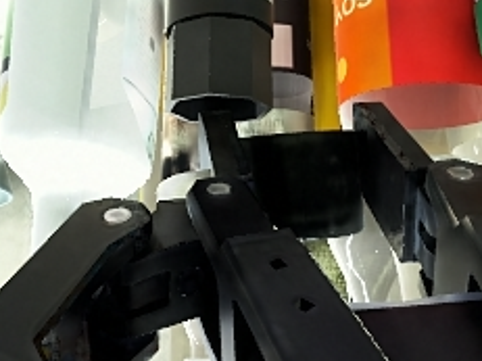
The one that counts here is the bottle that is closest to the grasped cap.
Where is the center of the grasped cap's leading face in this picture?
(287,135)

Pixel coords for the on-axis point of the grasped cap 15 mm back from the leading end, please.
(294,196)

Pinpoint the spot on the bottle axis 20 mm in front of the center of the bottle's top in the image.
(217,186)

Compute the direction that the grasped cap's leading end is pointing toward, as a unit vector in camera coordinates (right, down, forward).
[-0.08, -0.98, 0.18]

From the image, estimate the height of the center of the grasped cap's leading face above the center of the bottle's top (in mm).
7.6

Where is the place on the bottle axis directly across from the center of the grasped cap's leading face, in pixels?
(217,138)

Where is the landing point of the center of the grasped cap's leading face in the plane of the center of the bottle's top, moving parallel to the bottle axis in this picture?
(286,106)

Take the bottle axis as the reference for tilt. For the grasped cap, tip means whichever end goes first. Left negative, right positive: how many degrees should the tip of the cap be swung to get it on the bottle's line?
5°

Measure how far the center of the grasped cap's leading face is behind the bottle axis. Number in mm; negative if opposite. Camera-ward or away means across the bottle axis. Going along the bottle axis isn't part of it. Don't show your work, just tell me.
-3.3

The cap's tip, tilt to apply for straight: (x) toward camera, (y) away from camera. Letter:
y
